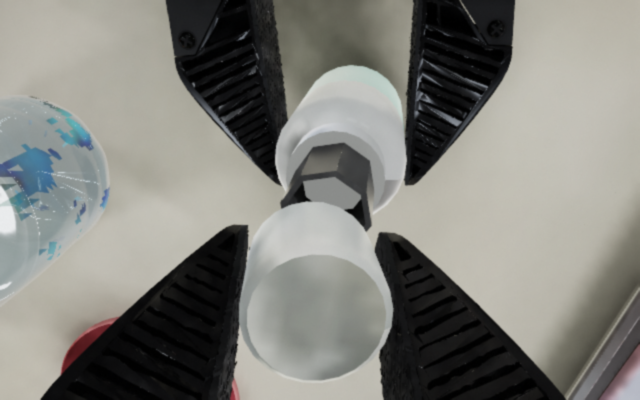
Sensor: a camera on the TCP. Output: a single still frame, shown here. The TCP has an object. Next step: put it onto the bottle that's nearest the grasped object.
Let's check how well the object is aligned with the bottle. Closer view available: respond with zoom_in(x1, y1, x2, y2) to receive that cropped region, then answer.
zoom_in(170, 120, 450, 400)
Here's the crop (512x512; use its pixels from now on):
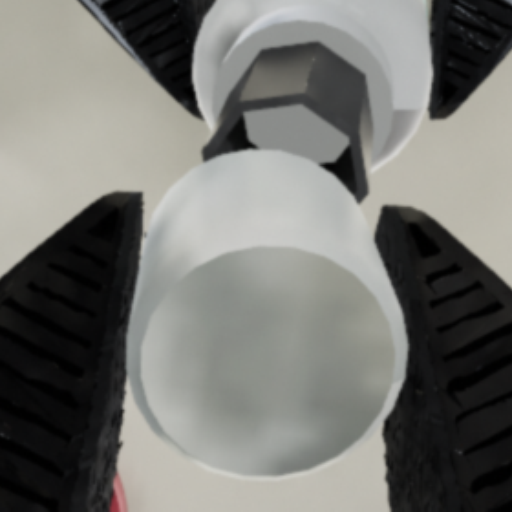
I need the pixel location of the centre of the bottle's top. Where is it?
(284, 171)
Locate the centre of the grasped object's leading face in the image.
(258, 258)
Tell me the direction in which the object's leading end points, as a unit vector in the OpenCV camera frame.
[-0.05, -0.28, 0.96]
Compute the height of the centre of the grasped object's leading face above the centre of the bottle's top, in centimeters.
1.2
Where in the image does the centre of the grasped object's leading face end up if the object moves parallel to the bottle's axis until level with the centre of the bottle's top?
(270, 214)
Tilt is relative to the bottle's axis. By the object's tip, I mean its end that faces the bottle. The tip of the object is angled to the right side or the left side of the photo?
It is angled to the left side.
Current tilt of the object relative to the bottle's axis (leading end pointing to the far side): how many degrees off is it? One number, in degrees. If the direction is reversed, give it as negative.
7
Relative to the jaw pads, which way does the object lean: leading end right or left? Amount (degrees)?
0°
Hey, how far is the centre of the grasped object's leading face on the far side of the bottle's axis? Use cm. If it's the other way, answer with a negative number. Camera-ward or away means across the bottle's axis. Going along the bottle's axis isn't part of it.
0.6
